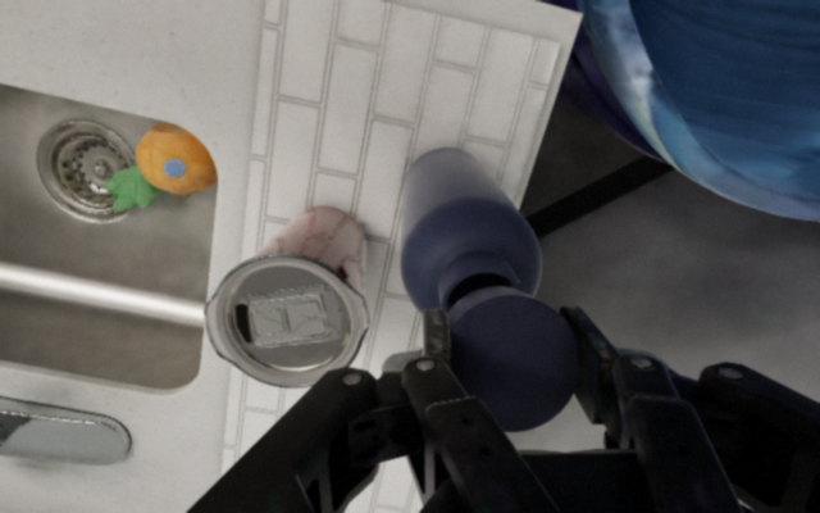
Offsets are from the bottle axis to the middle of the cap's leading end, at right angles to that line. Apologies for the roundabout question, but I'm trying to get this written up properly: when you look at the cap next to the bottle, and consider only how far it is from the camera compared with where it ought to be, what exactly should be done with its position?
Move it farther from the camera
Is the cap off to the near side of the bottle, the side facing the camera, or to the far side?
near
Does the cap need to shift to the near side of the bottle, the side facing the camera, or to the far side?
far
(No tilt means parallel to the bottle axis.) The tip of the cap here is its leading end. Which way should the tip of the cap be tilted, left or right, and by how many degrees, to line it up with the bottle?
Right, 5.3 degrees
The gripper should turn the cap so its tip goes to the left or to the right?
So the tip goes to the right.
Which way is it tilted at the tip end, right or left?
left
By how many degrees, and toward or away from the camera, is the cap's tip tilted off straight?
17.4 degrees, away from the camera.
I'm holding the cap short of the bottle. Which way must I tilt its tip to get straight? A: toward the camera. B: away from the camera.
A
